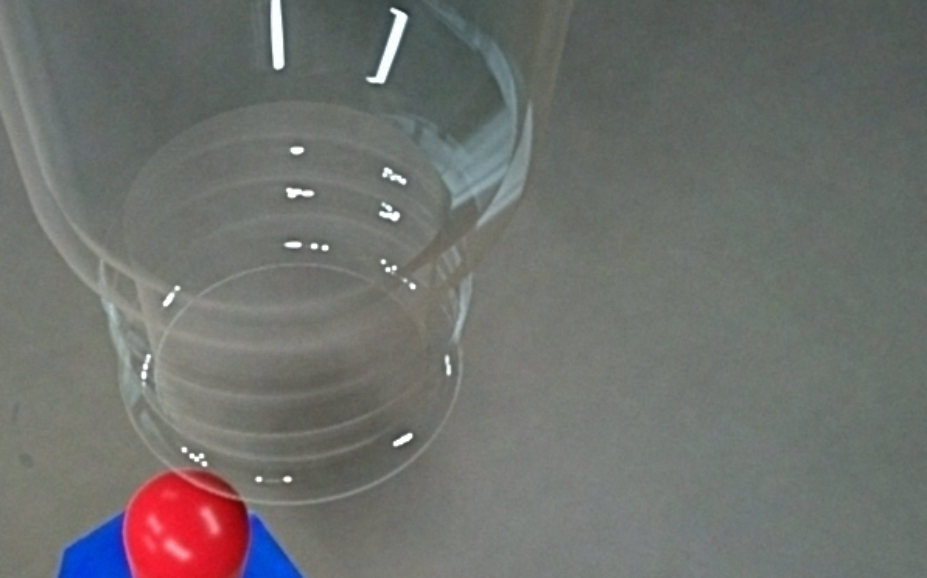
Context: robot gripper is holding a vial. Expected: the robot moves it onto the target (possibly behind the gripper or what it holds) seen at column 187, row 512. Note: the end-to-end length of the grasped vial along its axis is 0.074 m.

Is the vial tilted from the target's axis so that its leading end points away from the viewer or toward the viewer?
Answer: toward
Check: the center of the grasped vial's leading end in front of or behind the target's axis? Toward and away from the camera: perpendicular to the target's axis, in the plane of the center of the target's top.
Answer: behind
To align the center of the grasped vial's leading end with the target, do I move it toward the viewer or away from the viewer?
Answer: toward
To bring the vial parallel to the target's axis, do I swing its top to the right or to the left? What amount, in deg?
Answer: right, 8.4°
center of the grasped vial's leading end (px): (290, 369)
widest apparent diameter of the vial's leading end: 339 px
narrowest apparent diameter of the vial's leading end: 263 px
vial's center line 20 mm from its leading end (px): (276, 111)
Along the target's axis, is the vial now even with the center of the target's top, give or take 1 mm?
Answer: no
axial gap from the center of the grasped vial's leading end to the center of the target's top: 27 mm
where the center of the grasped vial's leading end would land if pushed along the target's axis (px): (262, 511)
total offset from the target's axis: 7 mm
